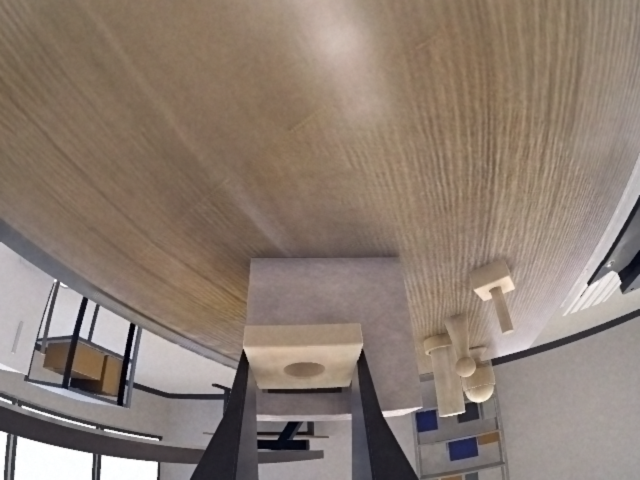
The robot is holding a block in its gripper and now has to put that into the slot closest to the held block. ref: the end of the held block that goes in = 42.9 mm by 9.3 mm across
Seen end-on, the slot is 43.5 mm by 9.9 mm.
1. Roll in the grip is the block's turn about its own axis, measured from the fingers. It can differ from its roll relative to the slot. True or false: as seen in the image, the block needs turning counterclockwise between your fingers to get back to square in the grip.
False
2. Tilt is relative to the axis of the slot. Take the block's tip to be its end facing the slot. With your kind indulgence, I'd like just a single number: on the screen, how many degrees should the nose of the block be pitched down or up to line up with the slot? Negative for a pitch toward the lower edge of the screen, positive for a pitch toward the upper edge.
+9°
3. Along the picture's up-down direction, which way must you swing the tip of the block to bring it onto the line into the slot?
Upward
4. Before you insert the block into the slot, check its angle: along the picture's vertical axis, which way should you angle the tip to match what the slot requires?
Up
